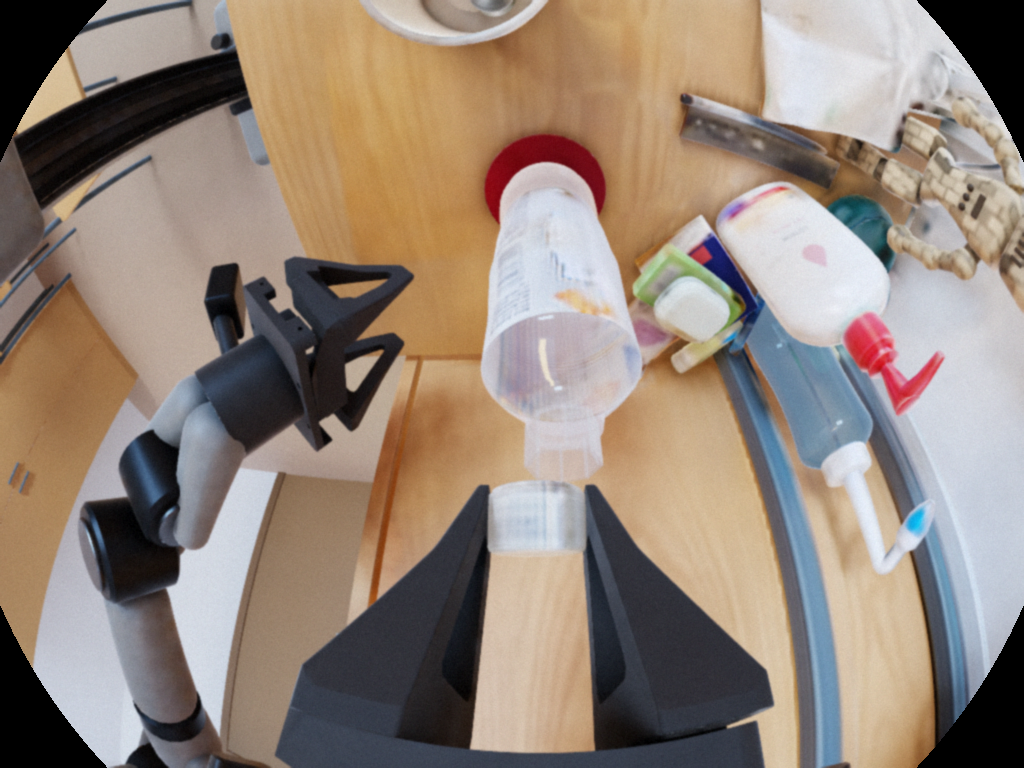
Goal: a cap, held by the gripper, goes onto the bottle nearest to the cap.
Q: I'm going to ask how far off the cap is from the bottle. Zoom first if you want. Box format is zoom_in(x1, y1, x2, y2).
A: zoom_in(420, 370, 630, 580)
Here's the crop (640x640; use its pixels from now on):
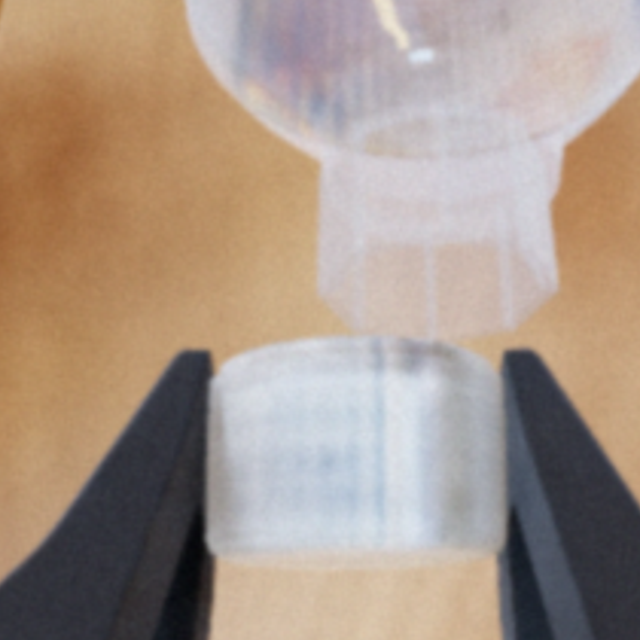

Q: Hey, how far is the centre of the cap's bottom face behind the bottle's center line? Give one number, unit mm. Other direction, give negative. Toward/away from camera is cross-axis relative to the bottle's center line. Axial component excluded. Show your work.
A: Leading end at (356, 368), bottle at (438, 294)
Gap along the axis ≈ 6.5 mm
Pushed straight on, it lands at (356, 311)
Its miss has a component of 15.4 px away from the viewer
Scale that way ≈ 4.6 px/mm
Offset = 15.4 / 4.6 = 3.3 mm
=> 3.3

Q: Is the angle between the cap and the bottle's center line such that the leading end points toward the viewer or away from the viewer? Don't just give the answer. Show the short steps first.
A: Leading end at (356, 368)
10 mm back along its center line: (356, 467)
If it were straight, that would be at (355, 462)
The difference has a component of 6.6 px away from the viewer
At about 3.5 px/mm, that's 6.6 / 3.5 = 1.9 mm
Its rear end leans asin(1.9 / 10) = 11° that way, so its leading end points toward the viewer
=> toward
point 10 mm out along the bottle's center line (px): (441, 385)
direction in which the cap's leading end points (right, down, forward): [0.01, -0.87, 0.50]
